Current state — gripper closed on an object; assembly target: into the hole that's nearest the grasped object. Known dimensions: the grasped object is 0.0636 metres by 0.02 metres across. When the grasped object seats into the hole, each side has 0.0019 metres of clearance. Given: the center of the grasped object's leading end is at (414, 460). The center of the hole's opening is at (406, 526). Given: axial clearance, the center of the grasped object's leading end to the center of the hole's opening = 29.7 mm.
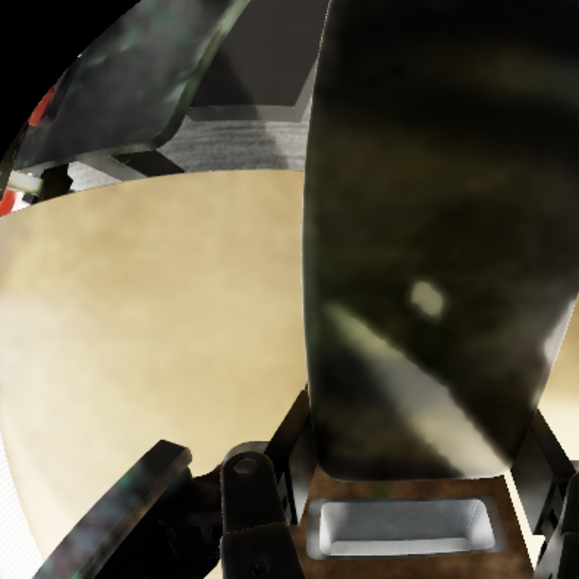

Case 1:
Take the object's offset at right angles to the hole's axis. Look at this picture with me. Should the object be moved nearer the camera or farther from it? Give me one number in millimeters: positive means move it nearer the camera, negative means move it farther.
+8.6 mm
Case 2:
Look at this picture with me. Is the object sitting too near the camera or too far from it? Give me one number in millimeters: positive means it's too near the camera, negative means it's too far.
-8.6 mm
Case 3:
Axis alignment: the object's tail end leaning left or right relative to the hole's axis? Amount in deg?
0°
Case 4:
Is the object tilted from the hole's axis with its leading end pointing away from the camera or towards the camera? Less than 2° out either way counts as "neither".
neither
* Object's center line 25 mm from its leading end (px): (421, 405)
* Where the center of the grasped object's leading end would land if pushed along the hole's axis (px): (408, 508)
